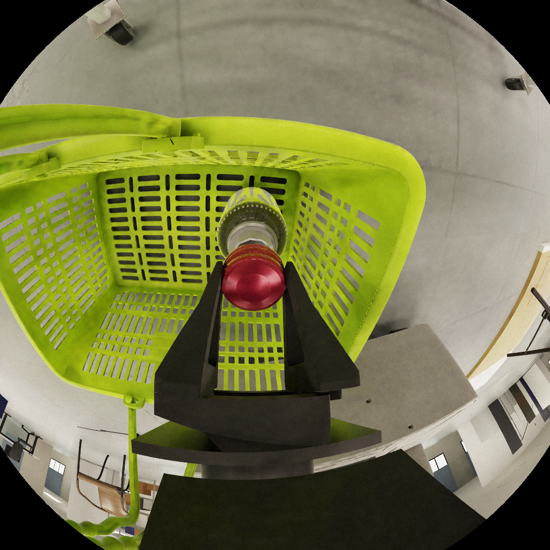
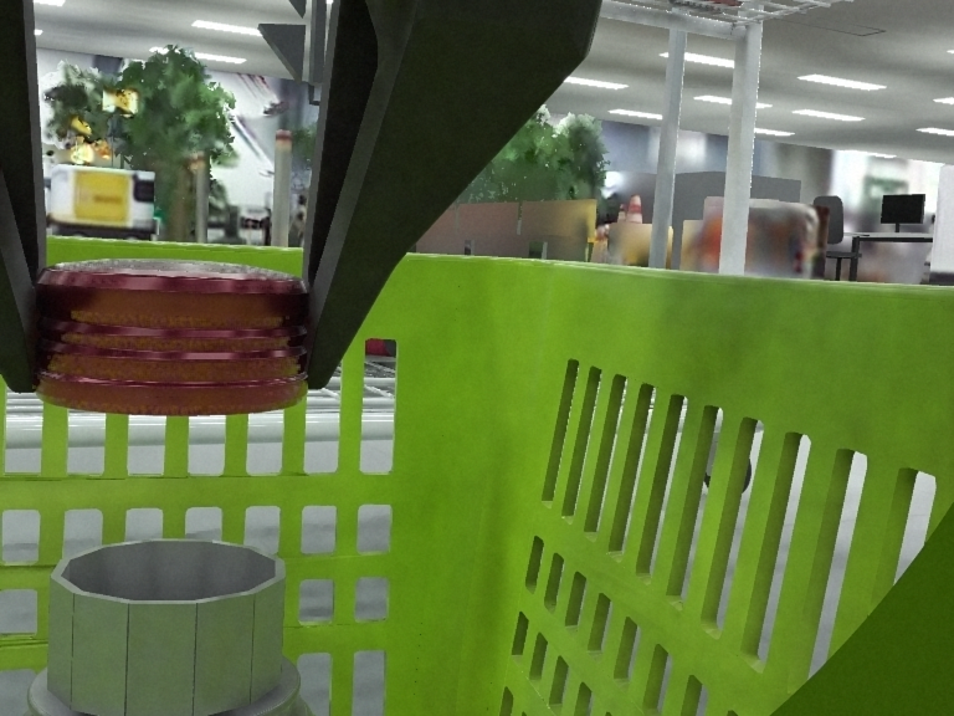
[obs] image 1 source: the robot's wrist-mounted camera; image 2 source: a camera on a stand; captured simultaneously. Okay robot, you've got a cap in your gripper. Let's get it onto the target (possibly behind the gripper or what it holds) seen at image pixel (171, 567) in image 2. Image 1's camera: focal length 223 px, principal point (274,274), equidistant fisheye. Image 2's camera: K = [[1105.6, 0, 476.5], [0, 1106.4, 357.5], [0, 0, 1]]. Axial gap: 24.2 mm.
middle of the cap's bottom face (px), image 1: (253,270)
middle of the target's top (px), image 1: (252,258)
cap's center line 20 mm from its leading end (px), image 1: (253,288)
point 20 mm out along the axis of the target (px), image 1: (253,272)
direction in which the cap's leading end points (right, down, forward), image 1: [-0.11, -0.54, 0.84]
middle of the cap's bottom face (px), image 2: (173,398)
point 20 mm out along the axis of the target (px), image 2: (176,432)
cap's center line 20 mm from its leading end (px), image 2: (177,263)
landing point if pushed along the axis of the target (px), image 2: (167,559)
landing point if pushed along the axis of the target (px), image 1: (252,253)

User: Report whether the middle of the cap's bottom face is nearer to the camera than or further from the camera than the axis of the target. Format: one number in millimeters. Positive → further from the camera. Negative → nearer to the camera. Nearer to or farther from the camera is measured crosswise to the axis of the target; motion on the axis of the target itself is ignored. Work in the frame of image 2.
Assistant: 5

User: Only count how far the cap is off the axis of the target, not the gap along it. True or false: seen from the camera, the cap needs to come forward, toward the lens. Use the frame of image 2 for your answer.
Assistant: True

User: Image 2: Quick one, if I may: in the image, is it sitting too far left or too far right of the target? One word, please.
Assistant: left

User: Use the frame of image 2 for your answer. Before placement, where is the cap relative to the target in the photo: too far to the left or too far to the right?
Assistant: It's too far to the left.

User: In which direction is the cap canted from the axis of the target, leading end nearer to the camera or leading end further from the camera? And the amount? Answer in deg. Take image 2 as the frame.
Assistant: 0 degrees

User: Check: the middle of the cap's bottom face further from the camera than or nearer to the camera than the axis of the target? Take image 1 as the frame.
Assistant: nearer
